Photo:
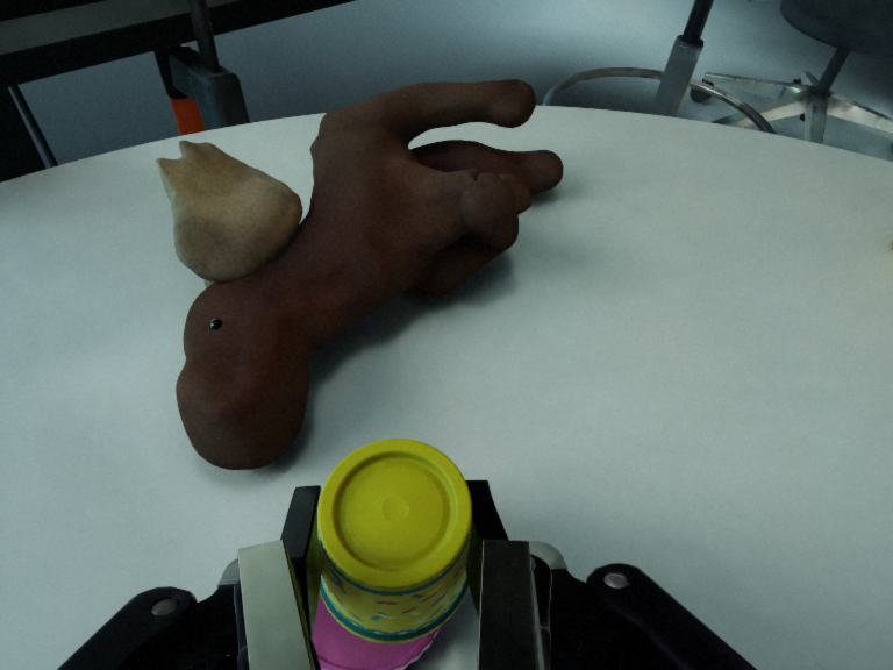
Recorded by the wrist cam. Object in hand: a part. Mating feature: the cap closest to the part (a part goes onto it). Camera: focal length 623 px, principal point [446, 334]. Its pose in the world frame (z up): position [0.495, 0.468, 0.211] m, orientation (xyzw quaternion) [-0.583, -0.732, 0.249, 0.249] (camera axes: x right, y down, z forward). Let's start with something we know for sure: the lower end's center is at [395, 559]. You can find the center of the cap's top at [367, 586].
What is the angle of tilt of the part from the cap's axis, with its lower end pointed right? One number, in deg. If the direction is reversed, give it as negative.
1
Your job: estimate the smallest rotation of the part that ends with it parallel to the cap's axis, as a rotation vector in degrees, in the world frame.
[1, -7, 0]
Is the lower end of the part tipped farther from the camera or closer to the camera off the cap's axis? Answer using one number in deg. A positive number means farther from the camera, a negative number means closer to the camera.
7
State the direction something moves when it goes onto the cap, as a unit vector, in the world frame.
[0.00, 0.00, -1.00]
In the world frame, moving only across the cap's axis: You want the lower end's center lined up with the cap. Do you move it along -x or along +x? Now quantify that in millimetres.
4 mm +x
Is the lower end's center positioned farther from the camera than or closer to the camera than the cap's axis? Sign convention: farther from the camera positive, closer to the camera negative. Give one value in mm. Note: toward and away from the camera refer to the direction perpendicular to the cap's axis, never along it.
2
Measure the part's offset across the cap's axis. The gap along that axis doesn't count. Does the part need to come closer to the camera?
Yes.
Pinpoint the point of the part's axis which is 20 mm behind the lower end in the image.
[395, 540]
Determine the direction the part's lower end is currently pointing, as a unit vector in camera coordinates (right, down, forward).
[-0.07, 0.56, 0.82]
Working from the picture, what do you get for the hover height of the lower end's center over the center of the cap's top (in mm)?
17
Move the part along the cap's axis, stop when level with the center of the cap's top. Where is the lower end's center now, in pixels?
[394, 579]
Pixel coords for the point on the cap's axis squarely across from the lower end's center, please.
[365, 566]
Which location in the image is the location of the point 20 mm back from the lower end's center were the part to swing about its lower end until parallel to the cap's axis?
[396, 531]
